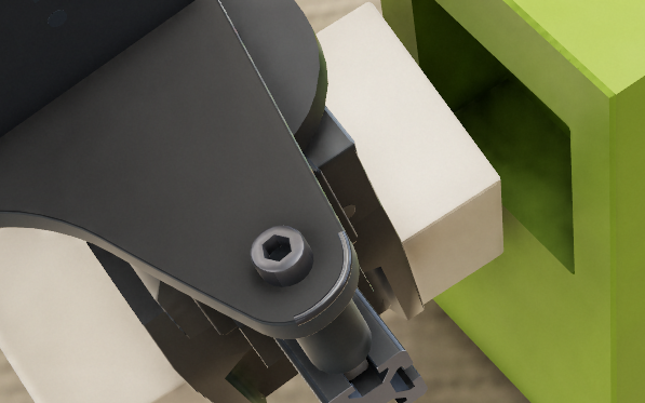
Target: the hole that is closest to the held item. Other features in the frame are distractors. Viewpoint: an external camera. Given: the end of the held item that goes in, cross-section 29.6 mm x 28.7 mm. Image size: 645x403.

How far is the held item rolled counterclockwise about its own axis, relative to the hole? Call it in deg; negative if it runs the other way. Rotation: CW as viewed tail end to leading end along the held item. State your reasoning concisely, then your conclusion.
Across its leading end, its midline runs from [380, 43] to [506, 216]
Matched to the hole, that would run from [383, 57] to [504, 203]
So it's rolled about 15° clockwise
Answer: -15
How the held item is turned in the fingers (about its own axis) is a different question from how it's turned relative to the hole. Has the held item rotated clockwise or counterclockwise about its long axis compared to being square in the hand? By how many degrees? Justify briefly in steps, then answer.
Across its leading end, its midline runs from [380, 43] to [506, 216]
Square in the fingers, that would run from [383, 57] to [504, 203]
So it's rolled about 15° clockwise
Answer: Clockwise, 15°
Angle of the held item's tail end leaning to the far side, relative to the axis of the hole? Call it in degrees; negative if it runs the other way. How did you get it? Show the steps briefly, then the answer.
If it were straight, the held item would be seen about 70° from end-on
It's seen about 78° from end-on
Its tail end leans 78 - 70 = 8° to the far side, so its leading end points to the near side
Answer: 8
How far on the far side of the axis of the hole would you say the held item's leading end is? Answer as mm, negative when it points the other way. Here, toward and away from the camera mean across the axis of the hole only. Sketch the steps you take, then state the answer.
Leading end at [442, 128], hole at [493, 128]
Gap along the axis ≈ 4.4 mm
Pushed straight in, it lands at [469, 111]
Its miss has a component of 10.8 px to the far side
Scale that way ≈ 2.7 px/mm
Offset = 10.8 / 2.7 = 4.0 mm
Answer: 4.0
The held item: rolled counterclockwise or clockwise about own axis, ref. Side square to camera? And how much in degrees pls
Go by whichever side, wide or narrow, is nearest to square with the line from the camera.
Counterclockwise, 20°
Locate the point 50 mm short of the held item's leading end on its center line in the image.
[117, 334]
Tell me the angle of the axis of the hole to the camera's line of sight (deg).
69°
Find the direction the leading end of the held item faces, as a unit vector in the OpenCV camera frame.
[0.83, -0.54, 0.13]
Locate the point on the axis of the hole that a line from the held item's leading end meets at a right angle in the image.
[466, 146]
